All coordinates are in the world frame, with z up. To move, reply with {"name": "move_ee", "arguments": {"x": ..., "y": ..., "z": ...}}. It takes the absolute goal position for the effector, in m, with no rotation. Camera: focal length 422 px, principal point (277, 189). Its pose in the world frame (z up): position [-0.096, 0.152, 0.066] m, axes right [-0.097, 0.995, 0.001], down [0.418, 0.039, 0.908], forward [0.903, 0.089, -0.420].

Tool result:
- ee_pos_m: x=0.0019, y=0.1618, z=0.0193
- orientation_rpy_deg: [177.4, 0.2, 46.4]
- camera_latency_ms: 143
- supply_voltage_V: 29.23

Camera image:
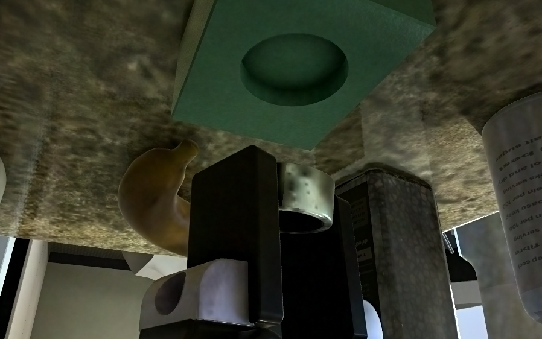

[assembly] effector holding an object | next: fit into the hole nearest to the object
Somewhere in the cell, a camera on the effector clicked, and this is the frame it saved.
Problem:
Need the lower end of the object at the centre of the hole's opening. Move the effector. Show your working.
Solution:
Now at x=0.0019, y=0.1618, z=0.0193
Move by x=-0.0047, y=0.0015, z=-0.0305
x: 0.0019 - 0.0047 = -0.0028
y: 0.1618 + 0.0015 = 0.1633
z: 0.0193 - 0.0305 = -0.0112
Answer: {"name": "move_ee", "arguments": {"x": -0.0028, "y": 0.1633, "z": -0.0112}}
